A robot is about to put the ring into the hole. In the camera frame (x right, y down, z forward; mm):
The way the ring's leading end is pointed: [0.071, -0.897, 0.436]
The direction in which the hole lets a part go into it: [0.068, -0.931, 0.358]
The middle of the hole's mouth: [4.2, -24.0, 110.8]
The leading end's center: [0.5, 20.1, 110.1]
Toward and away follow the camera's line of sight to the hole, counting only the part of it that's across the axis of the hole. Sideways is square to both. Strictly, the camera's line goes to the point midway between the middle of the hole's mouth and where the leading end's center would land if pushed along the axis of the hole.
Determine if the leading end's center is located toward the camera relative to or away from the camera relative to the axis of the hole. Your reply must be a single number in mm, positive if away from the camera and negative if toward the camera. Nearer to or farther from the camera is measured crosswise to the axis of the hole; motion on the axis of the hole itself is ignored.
15.2

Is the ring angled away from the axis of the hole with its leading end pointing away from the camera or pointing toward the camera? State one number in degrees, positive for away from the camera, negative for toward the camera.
5

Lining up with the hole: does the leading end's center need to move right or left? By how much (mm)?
Right, 0.9 mm
